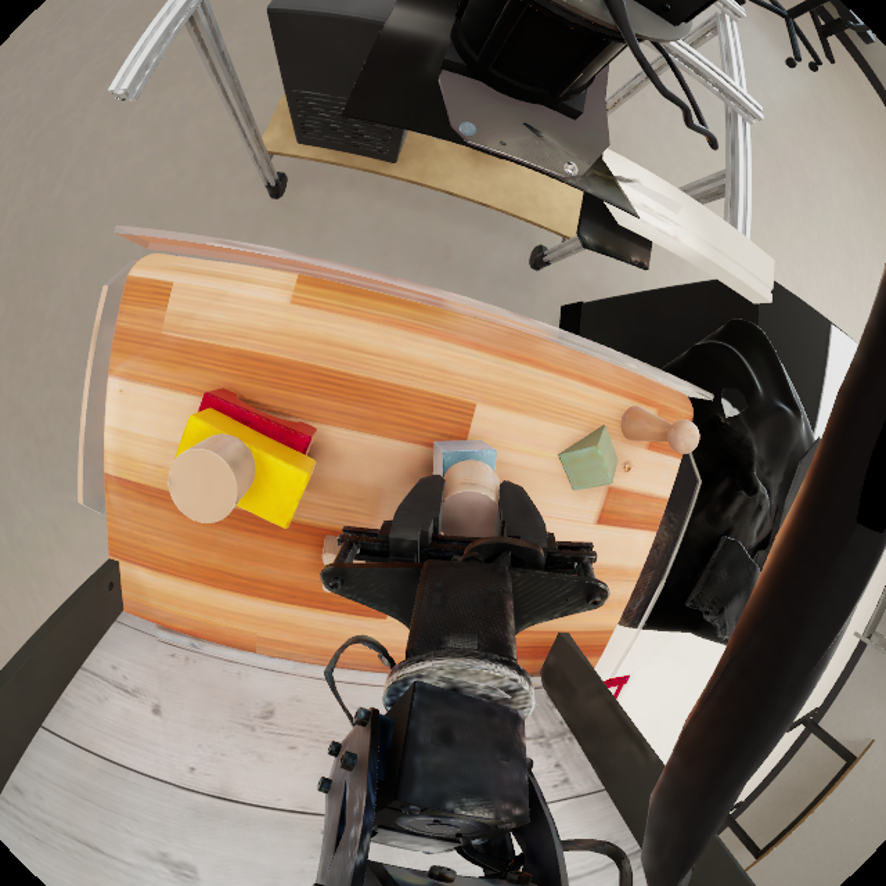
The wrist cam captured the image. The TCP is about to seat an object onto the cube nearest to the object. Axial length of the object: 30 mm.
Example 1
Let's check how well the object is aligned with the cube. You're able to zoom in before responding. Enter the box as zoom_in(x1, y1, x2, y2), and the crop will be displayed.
zoom_in(410, 440, 550, 580)
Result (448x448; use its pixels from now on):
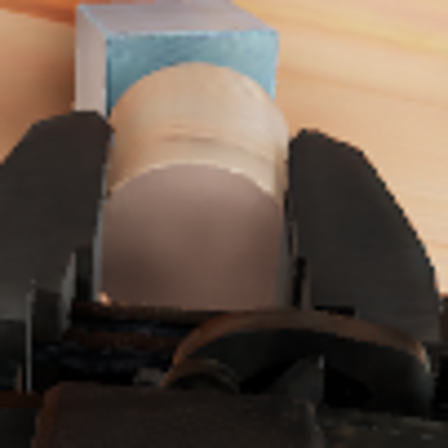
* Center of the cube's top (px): (191, 122)
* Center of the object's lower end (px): (196, 145)
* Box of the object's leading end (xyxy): [104, 61, 289, 224]
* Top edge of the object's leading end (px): (197, 61)
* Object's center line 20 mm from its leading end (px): (193, 213)
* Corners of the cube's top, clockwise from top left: (105, 33), (280, 29), (271, 205), (101, 215)
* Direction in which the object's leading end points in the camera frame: [0.08, -0.39, 0.92]
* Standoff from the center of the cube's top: 10.3 mm
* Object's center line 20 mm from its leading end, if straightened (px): (234, 187)
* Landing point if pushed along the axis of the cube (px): (179, 127)
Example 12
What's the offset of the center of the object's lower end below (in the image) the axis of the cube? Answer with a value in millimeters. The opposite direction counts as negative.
0.6
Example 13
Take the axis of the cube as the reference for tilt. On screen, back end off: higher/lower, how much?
Lower, 11°
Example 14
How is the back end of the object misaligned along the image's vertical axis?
Tilted down
